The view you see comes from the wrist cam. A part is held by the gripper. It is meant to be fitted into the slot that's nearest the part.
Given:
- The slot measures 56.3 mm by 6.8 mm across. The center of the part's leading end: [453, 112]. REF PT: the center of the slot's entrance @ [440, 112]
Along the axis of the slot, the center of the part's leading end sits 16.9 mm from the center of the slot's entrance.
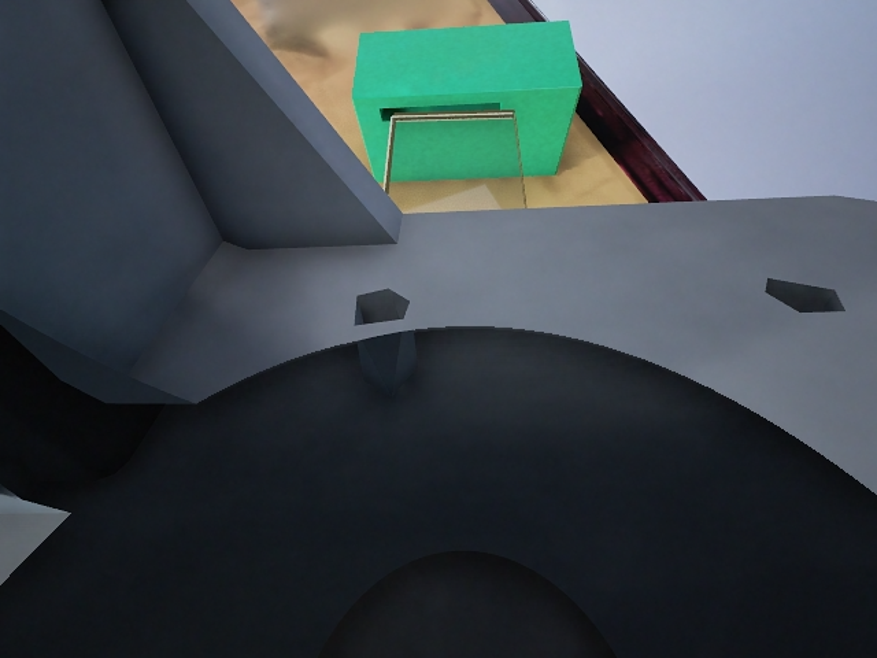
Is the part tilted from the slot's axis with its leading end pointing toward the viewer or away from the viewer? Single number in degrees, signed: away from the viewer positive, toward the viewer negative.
3
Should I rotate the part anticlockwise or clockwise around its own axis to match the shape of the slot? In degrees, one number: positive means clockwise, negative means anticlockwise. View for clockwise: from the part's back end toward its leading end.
0
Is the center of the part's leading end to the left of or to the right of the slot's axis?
Right
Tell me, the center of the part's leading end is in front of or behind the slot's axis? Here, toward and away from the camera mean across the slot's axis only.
In front
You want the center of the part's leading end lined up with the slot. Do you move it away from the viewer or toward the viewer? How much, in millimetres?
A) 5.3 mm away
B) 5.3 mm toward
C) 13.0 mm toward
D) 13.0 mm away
D
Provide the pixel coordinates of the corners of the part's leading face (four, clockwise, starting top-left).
[393, 112], [514, 107], [513, 112], [394, 117]
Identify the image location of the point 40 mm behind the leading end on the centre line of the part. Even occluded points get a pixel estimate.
[453, 183]
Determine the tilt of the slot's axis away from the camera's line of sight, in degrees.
38°
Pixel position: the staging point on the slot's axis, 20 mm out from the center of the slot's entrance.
[440, 143]
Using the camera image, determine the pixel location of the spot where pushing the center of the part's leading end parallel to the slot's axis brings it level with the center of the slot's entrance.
[452, 85]
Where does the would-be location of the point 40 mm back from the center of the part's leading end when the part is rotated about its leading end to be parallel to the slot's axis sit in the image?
[454, 187]
